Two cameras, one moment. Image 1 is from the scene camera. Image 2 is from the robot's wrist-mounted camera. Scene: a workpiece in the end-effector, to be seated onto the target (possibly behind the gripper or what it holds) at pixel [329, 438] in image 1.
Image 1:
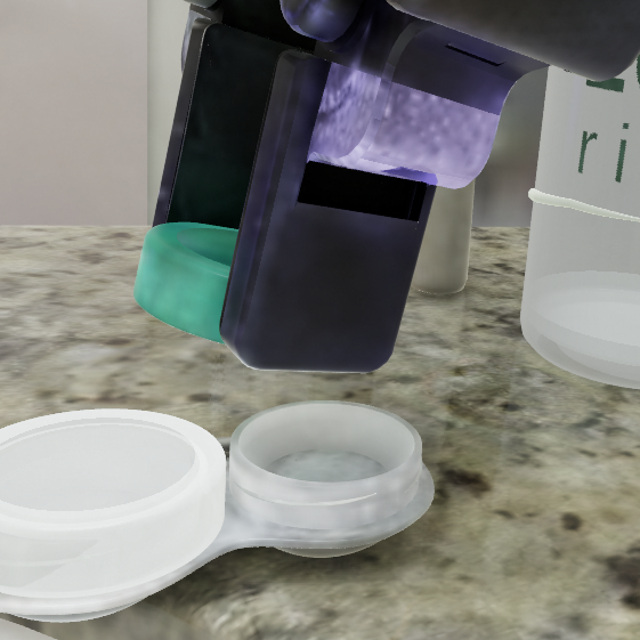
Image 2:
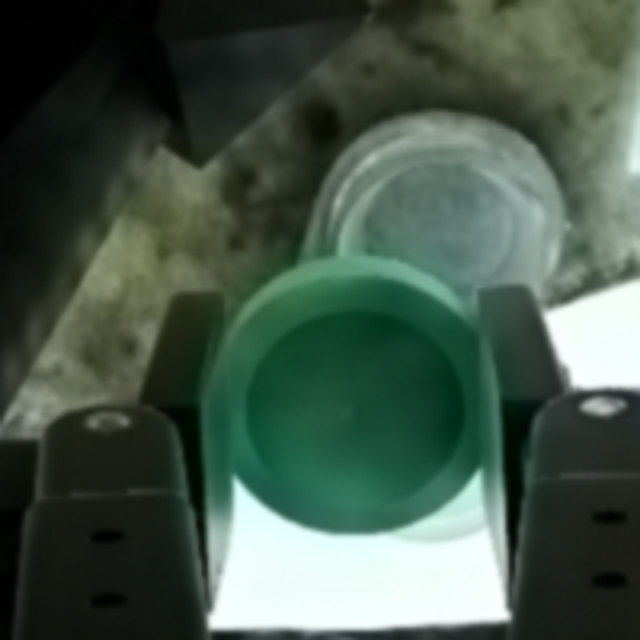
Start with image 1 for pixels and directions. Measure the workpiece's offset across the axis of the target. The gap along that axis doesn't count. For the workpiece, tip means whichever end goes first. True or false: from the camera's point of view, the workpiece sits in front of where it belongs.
False
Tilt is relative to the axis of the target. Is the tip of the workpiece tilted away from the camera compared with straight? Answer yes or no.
no
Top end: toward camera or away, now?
away
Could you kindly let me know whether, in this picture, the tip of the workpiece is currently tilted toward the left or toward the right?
The tip is tilted toward the left.
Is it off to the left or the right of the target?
left
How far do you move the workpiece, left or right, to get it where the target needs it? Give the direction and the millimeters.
11.5 mm right
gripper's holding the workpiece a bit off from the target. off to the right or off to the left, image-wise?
to the left
